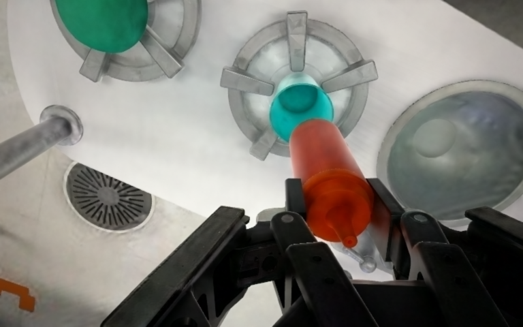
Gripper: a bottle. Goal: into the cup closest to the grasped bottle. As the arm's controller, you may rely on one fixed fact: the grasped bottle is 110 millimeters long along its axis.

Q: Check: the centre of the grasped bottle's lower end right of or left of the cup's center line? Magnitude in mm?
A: right, 5.7 mm
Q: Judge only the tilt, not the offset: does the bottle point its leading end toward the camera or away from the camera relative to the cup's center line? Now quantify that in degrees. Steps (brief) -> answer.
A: If it were straight, the bottle would be seen about 22° from end-on
It's seen about 24° from end-on
Its tail end leans 24 - 22 = 2° away from the camera, so its leading end points toward the camera
Final answer: toward, 2°
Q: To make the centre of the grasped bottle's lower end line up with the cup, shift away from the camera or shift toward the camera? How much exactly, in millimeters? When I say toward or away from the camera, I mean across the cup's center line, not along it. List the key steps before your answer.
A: Leading end at (315, 142), cup at (301, 115)
Gap along the axis ≈ 34.4 mm
Pushed straight in, it lands at (311, 125)
Its miss has a component of 11.7 px away from the camera
Scale that way ≈ 1.26 px/mm
Offset = 11.7 / 1.26 = 9.3 mm
Final answer: toward, 9.3 mm
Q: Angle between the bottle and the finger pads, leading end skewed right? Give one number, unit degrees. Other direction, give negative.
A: 2
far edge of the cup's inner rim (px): (307, 143)
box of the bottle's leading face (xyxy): [289, 117, 341, 165]
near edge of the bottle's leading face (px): (310, 118)
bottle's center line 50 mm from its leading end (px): (322, 178)
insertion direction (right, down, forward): [0.05, -0.43, 0.90]
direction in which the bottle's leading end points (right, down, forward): [0.06, -0.45, 0.89]
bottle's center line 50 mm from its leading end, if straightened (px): (323, 176)
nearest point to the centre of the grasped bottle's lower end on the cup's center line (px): (304, 131)
